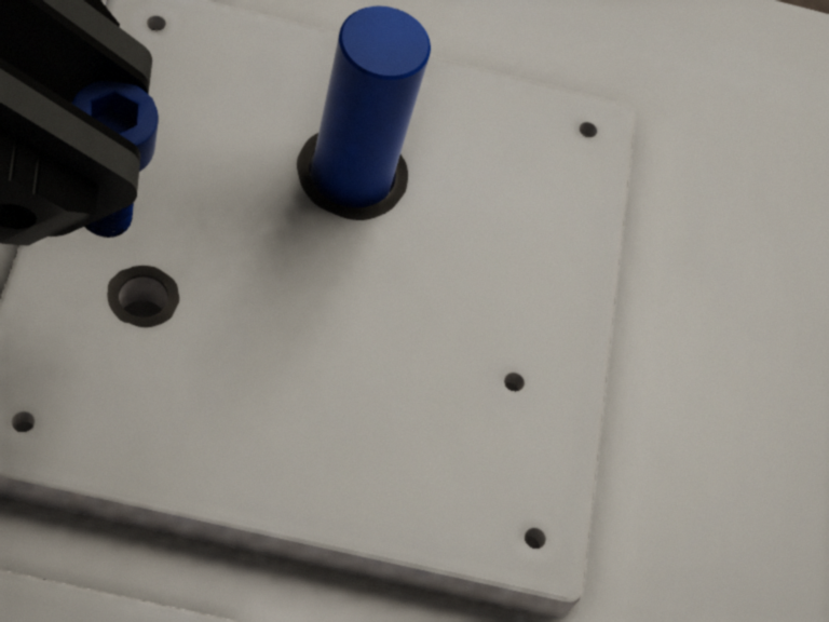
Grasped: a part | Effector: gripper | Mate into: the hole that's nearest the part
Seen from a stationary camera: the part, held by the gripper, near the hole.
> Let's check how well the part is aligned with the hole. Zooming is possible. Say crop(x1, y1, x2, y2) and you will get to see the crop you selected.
crop(0, 90, 280, 370)
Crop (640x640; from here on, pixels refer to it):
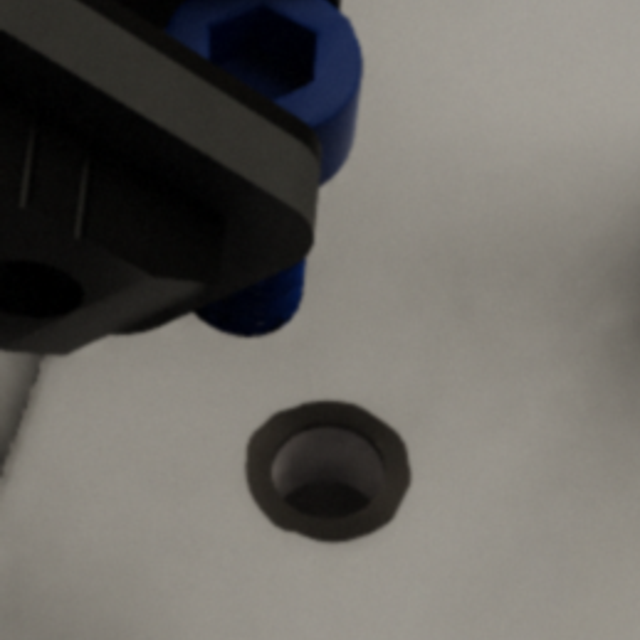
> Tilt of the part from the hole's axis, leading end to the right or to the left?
Left
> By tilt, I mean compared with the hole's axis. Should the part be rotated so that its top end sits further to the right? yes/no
no
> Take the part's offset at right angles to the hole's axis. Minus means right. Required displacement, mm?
-6.3 mm
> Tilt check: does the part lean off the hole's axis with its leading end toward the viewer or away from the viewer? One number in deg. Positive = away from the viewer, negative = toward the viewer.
-1
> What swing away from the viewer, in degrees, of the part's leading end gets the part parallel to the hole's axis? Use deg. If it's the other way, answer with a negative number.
1
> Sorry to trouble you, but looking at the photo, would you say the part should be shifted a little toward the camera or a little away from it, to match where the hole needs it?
away
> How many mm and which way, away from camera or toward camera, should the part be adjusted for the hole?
1.9 mm away from the camera.
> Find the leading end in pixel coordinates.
[243, 292]
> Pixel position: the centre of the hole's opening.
[328, 469]
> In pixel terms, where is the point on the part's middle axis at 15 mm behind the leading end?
[252, 172]
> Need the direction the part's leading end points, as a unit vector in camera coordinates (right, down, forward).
[-0.22, 0.48, 0.85]
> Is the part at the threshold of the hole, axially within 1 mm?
No
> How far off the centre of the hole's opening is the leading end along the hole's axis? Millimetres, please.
29.5 mm
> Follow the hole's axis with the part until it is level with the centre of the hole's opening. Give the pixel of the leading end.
[246, 490]
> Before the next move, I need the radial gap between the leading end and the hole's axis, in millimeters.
6.6
